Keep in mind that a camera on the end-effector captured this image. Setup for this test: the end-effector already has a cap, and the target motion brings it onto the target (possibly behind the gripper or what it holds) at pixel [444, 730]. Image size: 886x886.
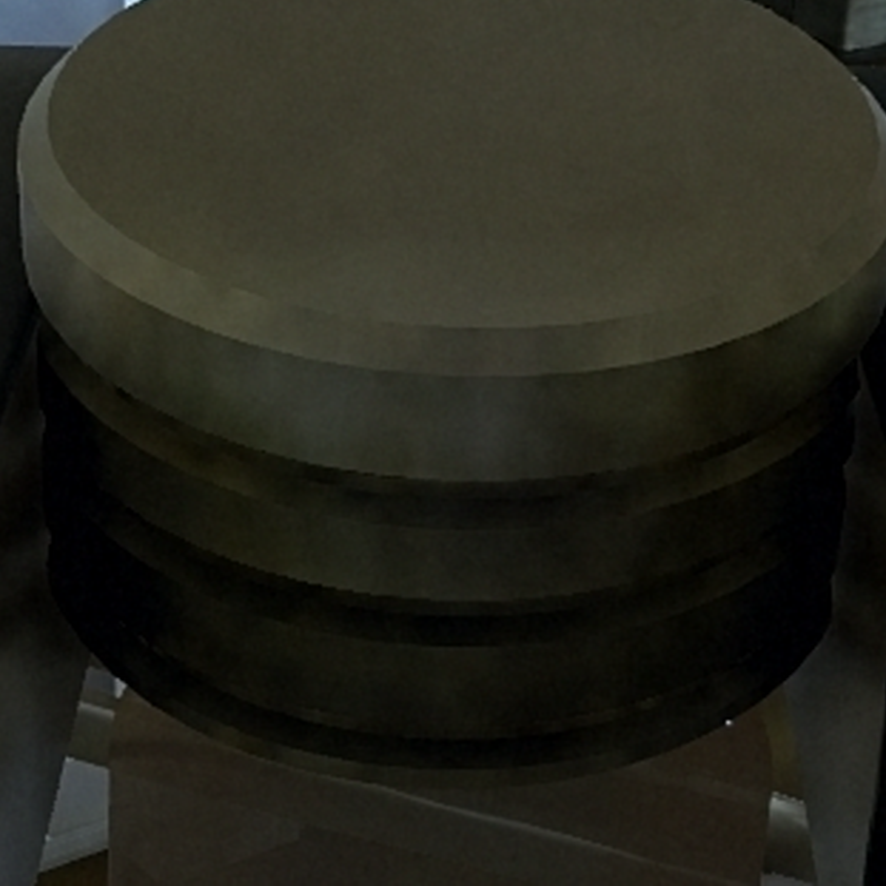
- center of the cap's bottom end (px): (449, 490)
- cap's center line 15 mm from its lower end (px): (464, 146)
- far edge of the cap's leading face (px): (464, 275)
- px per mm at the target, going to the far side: 16.9
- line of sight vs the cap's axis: 52 degrees
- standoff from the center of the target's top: 8.0 mm
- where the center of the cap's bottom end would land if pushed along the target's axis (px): (437, 669)
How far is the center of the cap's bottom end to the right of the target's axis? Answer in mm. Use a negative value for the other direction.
-0.4
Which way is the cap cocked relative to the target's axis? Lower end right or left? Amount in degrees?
right, 1 degree
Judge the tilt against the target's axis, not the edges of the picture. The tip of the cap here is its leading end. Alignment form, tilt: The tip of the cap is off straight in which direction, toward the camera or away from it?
The tip is off straight by 6° away from the camera.
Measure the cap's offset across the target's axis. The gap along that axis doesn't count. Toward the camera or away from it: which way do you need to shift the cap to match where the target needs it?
Toward
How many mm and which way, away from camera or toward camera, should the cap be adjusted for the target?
3.8 mm toward the camera.
